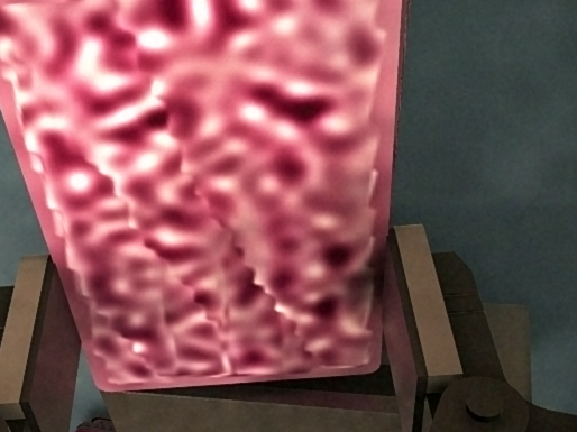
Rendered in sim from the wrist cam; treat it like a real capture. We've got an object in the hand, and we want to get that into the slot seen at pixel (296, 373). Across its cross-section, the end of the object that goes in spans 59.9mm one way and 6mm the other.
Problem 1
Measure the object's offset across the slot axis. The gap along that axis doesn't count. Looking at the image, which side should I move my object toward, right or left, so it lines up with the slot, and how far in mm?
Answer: Right, 12.6 mm
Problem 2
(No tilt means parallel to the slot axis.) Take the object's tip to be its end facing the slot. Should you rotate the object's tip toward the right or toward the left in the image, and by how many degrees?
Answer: Toward the right, 3.4°
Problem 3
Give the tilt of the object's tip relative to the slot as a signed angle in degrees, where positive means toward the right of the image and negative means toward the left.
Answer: -3.4°
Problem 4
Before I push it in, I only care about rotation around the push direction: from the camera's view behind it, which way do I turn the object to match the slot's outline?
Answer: Clockwise
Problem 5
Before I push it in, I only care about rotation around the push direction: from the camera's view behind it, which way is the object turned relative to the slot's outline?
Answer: Counterclockwise
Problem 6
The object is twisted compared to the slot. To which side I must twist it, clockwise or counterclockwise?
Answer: Clockwise
